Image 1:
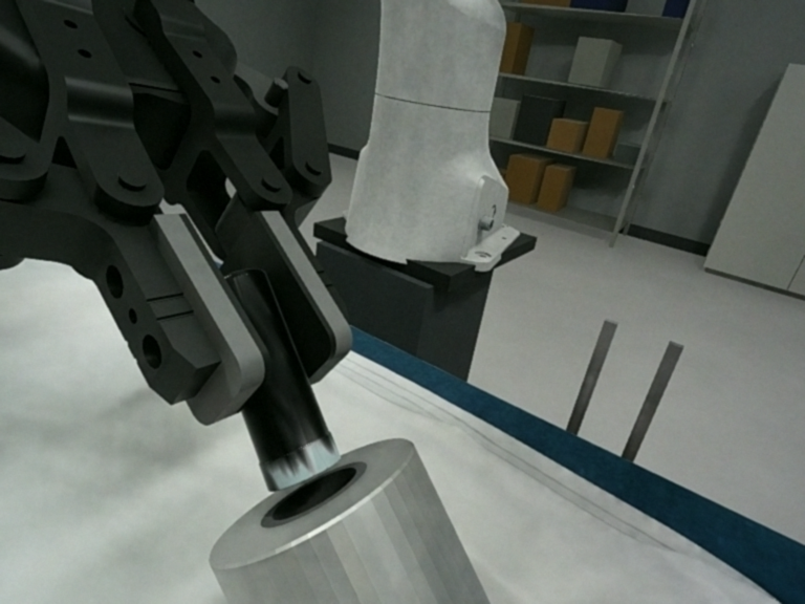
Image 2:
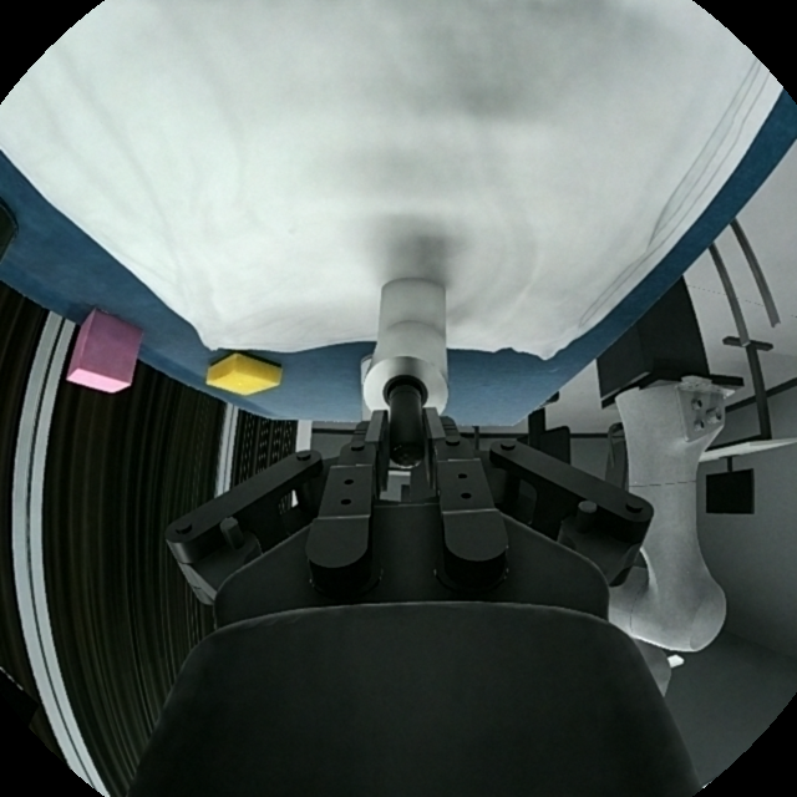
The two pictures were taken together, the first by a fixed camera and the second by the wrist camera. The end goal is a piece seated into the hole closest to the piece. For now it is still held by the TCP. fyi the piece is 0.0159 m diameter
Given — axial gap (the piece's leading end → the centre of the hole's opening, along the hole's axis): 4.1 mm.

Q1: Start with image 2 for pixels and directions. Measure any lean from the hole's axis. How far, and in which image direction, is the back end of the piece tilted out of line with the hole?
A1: 5.6° to the right
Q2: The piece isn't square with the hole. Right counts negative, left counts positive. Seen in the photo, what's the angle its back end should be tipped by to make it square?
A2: 5.6°
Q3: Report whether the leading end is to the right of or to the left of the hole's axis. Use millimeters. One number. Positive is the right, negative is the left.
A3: 0.1
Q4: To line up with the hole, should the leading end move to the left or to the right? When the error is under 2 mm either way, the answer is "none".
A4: none
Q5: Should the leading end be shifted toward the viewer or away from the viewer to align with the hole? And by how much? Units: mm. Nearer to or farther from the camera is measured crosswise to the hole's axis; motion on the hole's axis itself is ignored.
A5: Away, 0.5 mm
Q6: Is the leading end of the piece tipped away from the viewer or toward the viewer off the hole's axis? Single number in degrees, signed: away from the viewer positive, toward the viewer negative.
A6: 1.3
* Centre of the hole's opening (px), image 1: (314, 492)
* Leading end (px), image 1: (305, 474)
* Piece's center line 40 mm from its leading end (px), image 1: (238, 298)
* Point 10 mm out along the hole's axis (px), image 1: (294, 449)
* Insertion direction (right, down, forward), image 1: [0.43, 0.90, -0.01]
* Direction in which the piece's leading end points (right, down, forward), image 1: [0.38, 0.92, -0.09]
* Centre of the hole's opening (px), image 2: (405, 394)
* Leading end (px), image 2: (404, 397)
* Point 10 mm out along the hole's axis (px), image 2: (403, 405)
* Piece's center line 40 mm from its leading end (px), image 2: (406, 449)
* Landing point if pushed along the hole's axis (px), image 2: (405, 393)
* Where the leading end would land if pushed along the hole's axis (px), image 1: (314, 492)
